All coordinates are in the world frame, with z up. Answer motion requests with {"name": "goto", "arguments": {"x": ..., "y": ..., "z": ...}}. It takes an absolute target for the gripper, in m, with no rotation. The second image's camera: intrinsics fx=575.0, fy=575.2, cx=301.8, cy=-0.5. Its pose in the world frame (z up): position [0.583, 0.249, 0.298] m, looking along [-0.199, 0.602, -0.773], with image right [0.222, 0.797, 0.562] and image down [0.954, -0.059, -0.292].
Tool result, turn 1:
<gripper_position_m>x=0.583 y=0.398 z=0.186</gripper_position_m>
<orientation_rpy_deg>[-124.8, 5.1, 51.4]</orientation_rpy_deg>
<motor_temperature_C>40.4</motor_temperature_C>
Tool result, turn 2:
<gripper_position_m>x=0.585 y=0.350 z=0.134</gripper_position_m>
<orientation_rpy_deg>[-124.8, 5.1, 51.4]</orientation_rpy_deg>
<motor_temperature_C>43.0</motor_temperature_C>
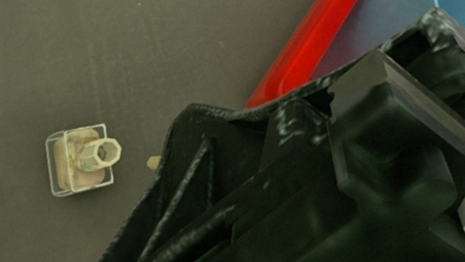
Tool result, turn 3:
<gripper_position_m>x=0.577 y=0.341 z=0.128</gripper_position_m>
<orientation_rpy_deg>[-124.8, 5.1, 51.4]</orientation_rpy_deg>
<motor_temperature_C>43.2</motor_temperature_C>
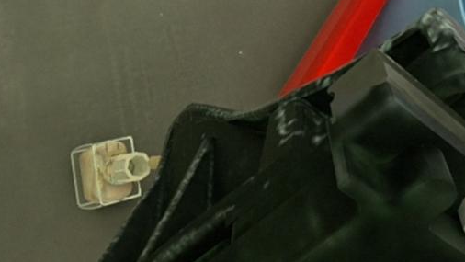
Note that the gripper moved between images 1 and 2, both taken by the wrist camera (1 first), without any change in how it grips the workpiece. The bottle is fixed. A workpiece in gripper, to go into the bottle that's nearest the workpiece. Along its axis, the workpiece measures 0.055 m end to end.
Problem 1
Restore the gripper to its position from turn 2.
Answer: {"name": "goto", "arguments": {"x": 0.585, "y": 0.350, "z": 0.134}}
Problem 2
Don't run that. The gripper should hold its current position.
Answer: {"name": "goto", "arguments": {"x": 0.577, "y": 0.341, "z": 0.128}}
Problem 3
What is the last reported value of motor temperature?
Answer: 43.2 C
